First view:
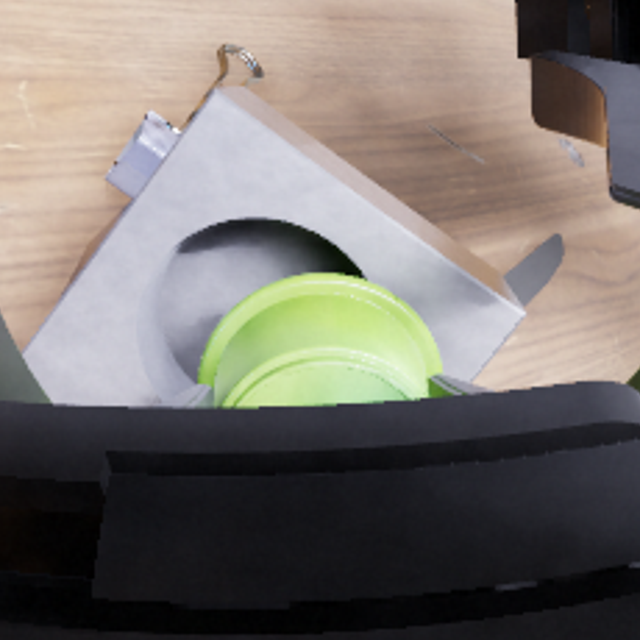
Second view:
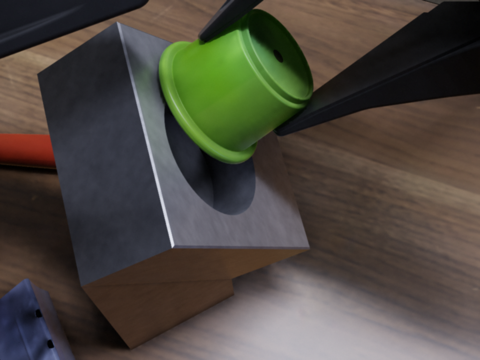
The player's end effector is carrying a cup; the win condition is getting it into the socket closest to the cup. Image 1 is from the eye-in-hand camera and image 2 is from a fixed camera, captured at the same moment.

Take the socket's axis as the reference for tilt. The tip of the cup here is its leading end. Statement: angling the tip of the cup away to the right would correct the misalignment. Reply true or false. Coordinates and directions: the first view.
true
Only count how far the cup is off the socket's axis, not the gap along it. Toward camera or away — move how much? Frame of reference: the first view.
5.8 mm toward the camera.
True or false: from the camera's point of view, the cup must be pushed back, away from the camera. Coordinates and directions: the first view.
False
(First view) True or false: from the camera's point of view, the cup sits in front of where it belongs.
False
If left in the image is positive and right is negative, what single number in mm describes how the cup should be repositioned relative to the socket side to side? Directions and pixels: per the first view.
+15.5 mm
